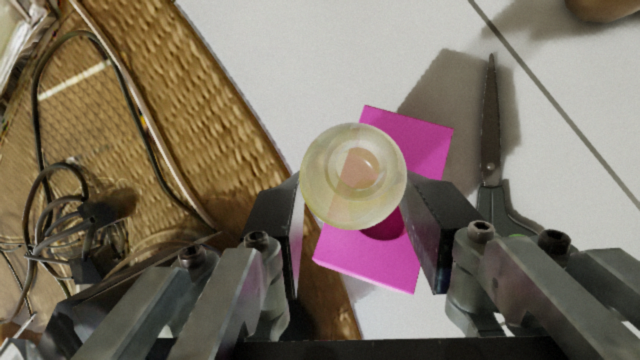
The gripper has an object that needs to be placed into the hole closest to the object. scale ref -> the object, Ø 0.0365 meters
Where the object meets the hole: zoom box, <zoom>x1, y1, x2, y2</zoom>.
<zoom>210, 10, 540, 340</zoom>
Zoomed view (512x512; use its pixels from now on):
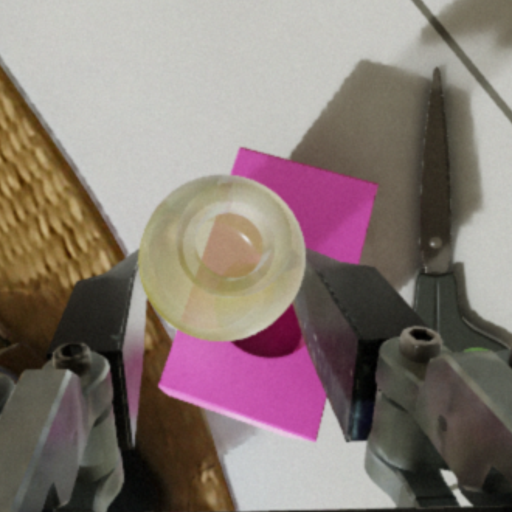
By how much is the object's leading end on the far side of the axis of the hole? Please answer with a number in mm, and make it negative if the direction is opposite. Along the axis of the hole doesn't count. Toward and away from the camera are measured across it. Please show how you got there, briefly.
Leading end at [208, 275], hole at [267, 303]
Gap along the axis ≈ 6.0 mm
Pushed straight in, it lands at [208, 280]
Its miss has a component of 5.6 px to the far side
Scale that way ≈ 2.73 px/mm
Offset = 5.6 / 2.73 = 2.1 mm
Answer: 2.1
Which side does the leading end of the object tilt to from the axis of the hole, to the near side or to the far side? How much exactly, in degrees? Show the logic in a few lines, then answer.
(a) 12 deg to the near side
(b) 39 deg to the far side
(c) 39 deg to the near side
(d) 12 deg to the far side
If it were straight, the object would be seen about 16° from end-on
It's seen about 4° from end-on
Its rear end leans 16 - 4 = 12° to the near side, so its leading end points to the far side
Answer: d
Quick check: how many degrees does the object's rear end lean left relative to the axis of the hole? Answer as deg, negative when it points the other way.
-5
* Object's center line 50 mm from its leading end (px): [217, 262]
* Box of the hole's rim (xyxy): [214, 253, 322, 357]
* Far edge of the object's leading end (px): [223, 229]
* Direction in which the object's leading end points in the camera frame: [0.04, 0.08, 1.00]
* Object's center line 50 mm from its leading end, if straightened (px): [212, 218]
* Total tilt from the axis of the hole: 13 deg
